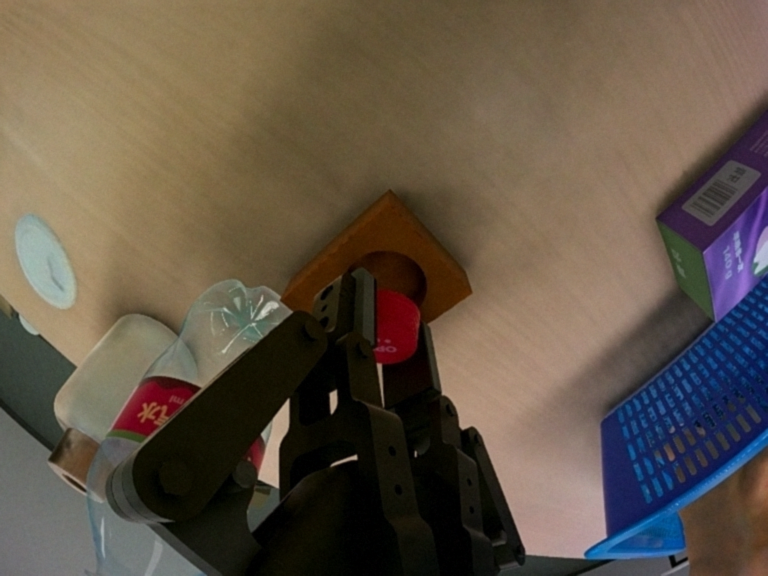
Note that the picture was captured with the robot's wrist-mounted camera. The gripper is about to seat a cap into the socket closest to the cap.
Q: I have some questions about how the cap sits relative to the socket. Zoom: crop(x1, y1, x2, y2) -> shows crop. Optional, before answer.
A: crop(250, 190, 440, 380)
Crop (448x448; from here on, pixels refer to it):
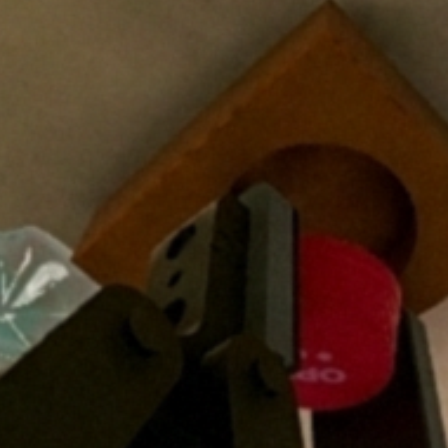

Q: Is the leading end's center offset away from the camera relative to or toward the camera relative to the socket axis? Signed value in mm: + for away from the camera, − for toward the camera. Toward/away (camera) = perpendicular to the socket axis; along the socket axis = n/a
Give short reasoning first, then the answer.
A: Leading end at [315, 293], socket at [318, 232]
Gap along the axis ≈ 11.3 mm
Pushed straight in, it lands at [317, 256]
Its miss has a component of 24.7 px away from the camera
Scale that way ≈ 4.73 px/mm
Offset = 24.7 / 4.73 = 5.2 mm
Answer: 5.2

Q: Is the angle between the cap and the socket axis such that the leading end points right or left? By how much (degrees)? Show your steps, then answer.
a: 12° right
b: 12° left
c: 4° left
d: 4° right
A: Leading end at [315, 293]
10 mm back along its center line: [307, 341]
If it were straight, that would be at [312, 330]
The difference has a component of 4.4 px left
At about 6.27 px/mm, that's 4.4 / 6.27 = 0.7 mm
Its back end leans asin(0.7 / 10) = 4° that way, so its leading end points right
Answer: d

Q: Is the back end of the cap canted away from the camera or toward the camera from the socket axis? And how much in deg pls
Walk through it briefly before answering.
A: Leading end at [315, 293]
10 mm back along its center line: [307, 341]
If it were straight, that would be at [312, 330]
The difference has a component of 12.5 px away from the camera
At about 4.86 px/mm, that's 12.5 / 4.86 = 2.6 mm
Its back end leans asin(2.6 / 10) = 15° that way, so its leading end points toward the camera
Answer: 15° away

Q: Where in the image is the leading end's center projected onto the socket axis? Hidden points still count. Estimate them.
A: [316, 268]

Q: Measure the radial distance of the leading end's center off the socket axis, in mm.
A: 5.2
